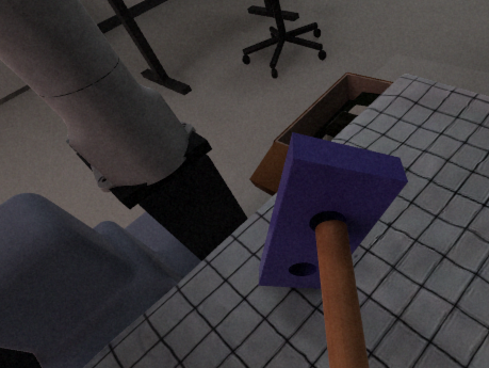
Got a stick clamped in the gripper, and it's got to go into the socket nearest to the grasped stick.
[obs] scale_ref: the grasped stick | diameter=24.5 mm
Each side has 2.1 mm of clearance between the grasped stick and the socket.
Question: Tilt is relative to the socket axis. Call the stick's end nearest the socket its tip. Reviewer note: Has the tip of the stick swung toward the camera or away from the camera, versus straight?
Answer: The tip has swung 8° toward the camera.
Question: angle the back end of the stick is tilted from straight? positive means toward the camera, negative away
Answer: -8°
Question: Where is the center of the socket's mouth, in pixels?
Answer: (327, 223)
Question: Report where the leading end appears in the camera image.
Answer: (330, 227)
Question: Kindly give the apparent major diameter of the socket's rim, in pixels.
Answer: 37 px
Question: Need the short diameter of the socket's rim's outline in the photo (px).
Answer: 23 px
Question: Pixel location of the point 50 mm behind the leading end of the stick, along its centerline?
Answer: (339, 291)
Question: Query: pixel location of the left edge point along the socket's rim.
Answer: (309, 225)
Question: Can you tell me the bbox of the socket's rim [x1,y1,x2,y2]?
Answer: [309, 210, 346, 233]
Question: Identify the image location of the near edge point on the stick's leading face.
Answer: (330, 219)
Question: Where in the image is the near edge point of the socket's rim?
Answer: (326, 211)
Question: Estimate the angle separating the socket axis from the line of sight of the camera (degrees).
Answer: 53 degrees
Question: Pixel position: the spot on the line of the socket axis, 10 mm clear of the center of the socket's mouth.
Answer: (328, 233)
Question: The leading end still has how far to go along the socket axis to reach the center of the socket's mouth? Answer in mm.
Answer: 4.3 mm
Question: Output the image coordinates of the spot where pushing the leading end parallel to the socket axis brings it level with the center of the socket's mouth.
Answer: (330, 223)
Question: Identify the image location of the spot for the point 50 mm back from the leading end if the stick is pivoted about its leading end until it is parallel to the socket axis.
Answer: (338, 287)
